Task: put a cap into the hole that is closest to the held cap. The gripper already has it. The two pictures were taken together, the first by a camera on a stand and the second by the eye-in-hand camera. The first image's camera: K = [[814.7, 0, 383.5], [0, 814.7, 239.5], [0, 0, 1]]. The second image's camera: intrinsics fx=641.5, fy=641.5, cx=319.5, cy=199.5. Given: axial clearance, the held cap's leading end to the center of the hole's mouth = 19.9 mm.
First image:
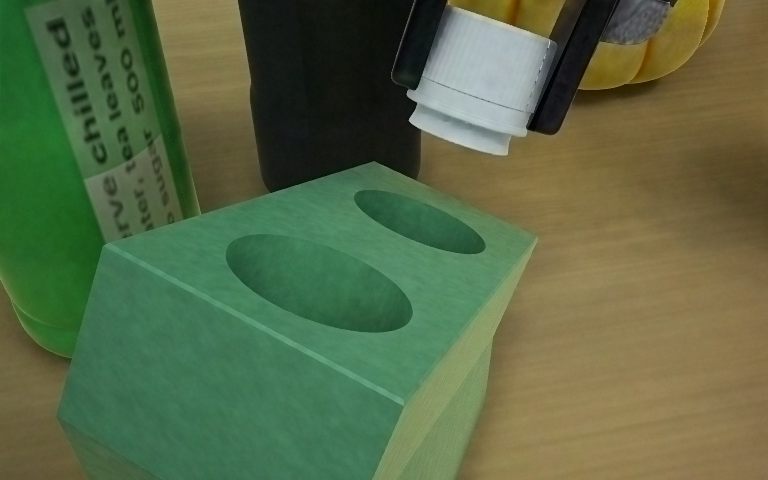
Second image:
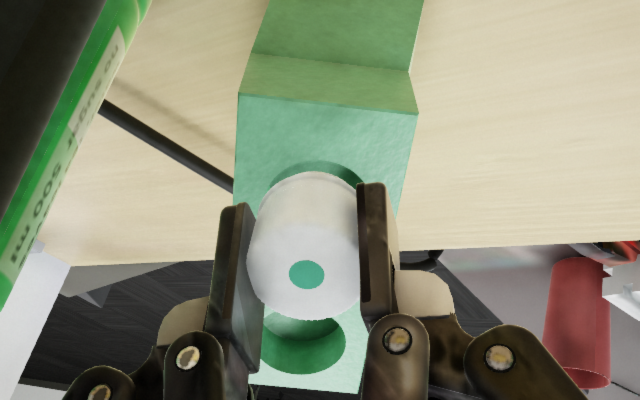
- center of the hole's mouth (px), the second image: (317, 207)
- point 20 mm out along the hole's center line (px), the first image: (451, 143)
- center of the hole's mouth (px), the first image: (420, 220)
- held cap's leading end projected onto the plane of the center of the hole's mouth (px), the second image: (317, 175)
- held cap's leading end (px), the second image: (315, 211)
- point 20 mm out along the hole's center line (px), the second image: (316, 246)
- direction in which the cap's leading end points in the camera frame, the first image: [-0.31, 0.91, 0.27]
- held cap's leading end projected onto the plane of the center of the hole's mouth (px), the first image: (428, 210)

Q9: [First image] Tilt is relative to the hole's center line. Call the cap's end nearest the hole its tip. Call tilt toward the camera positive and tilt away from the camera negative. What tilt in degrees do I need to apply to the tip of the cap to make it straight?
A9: -3°

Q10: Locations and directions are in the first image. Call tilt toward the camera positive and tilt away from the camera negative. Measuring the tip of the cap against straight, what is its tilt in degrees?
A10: +3°

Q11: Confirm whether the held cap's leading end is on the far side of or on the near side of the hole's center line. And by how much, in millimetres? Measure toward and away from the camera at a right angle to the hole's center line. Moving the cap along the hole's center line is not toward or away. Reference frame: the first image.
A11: 11.7 mm to the far side

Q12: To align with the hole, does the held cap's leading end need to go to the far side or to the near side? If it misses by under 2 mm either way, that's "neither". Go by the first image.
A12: near side
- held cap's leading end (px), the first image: (457, 137)

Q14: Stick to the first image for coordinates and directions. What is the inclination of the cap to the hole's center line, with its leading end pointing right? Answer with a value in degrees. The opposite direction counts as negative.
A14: +3

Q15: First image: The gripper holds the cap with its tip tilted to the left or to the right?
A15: The tip is tilted to the right.
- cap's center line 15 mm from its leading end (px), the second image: (311, 242)
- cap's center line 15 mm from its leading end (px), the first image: (479, 78)

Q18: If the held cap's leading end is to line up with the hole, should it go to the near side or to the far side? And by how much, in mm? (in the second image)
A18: 11.7 mm to the far side

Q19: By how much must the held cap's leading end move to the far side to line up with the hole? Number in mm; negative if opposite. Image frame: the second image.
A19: +11.7
